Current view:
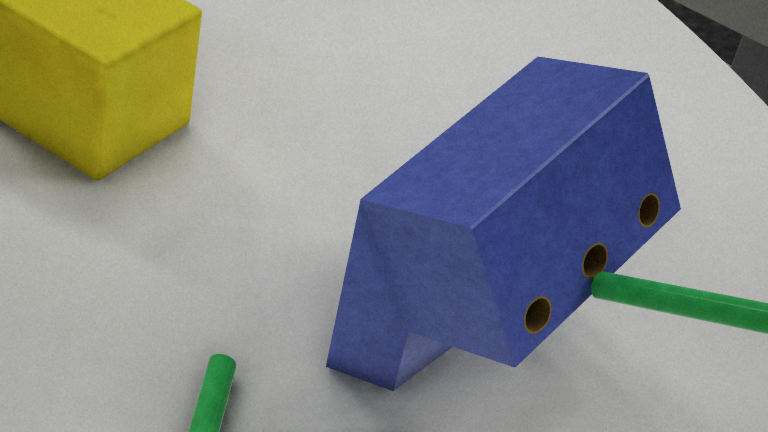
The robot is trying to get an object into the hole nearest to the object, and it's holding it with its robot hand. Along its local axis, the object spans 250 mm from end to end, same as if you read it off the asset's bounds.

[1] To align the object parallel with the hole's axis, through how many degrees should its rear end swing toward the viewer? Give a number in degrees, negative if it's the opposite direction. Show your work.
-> If it were straight, the object would be seen about 54° from end-on
It's seen about 53° from end-on
Its rear end leans 54 - 53 = 1° toward the viewer, so its leading end points away from the viewer
=> -1

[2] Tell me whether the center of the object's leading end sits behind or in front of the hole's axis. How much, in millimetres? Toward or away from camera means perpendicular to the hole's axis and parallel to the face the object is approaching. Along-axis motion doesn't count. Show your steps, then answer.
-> Leading end at [600, 285], hole at [595, 261]
Gap along the axis ≈ 2.5 mm
Pushed straight in, it lands at [593, 283]
Its miss has a component of 4.5 px away from the viewer
Scale that way ≈ 2.07 px/mm
Offset = 4.5 / 2.07 = 2.2 mm
=> behind, 2.2 mm

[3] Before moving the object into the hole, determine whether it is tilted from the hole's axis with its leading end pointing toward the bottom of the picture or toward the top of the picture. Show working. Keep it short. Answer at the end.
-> Leading end at [600, 285]
50 mm back along its center line: [748, 316]
If it were straight, that would be at [747, 325]
The difference has a component of 9.1 px toward the top of the picture
At about 3.74 px/mm, that's 9.1 / 3.74 = 2.4 mm
Its rear end leans asin(2.4 / 50) = 3° that way, so its leading end points toward the bottom of the picture
=> down

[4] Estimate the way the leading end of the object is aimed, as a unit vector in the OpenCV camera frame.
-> [-0.69, -0.14, 0.71]

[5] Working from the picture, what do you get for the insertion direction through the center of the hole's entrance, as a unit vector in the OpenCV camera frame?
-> [-0.69, -0.18, 0.70]

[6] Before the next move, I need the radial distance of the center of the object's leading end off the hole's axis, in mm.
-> 6.7 mm
